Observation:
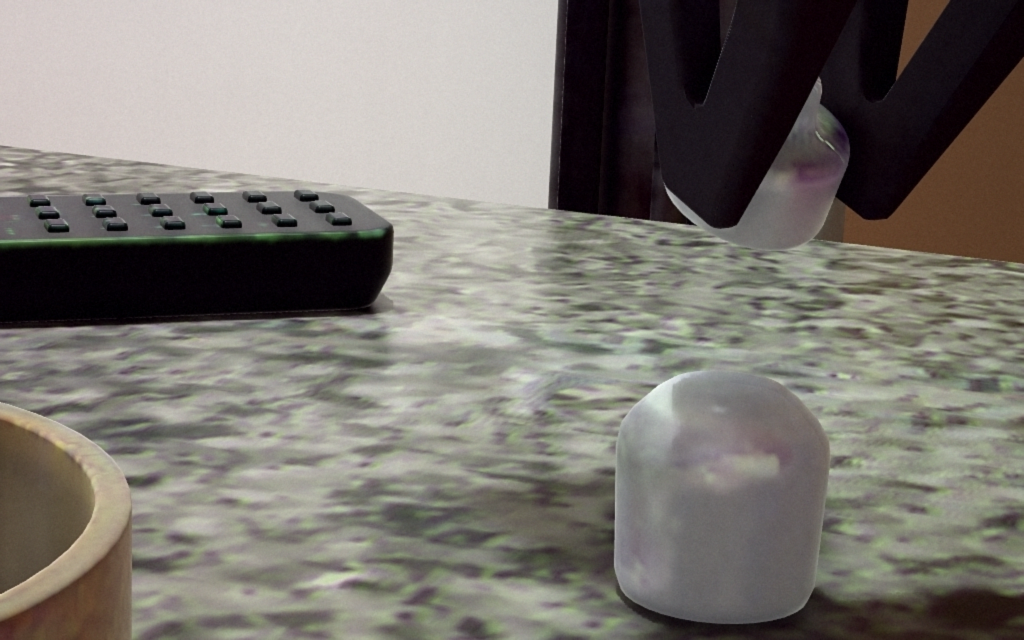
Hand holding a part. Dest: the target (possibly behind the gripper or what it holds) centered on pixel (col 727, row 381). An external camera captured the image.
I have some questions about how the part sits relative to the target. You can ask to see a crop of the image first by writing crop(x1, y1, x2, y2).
crop(550, 140, 920, 510)
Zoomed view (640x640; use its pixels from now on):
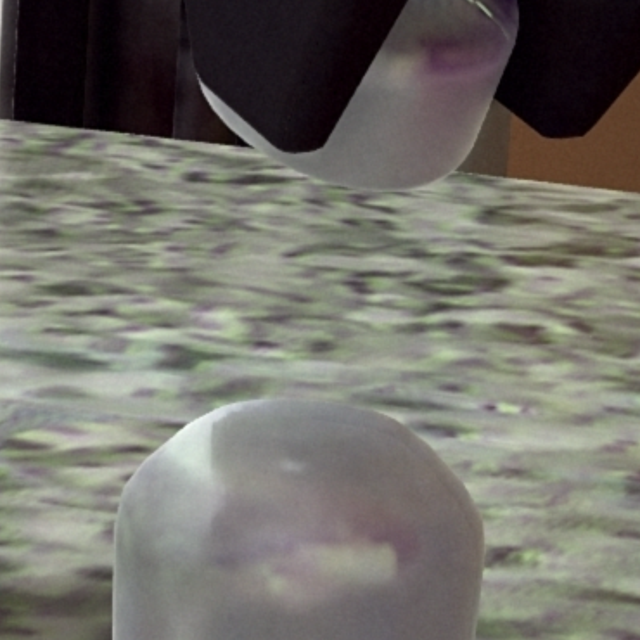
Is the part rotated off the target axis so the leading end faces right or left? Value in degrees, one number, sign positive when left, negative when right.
15.8
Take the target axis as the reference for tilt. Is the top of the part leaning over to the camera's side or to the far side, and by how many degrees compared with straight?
To the camera's side, 24.5 degrees.
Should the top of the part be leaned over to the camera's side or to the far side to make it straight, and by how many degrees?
To the far side, 24.5 degrees.
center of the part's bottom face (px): (330, 102)
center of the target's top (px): (307, 418)
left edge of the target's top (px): (199, 410)
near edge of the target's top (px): (305, 446)
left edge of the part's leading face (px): (190, 60)
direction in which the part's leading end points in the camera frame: [-0.26, 0.74, 0.62]
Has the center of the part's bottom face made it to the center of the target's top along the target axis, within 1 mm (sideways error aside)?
no
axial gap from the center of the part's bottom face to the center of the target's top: 26 mm
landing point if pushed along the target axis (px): (308, 418)
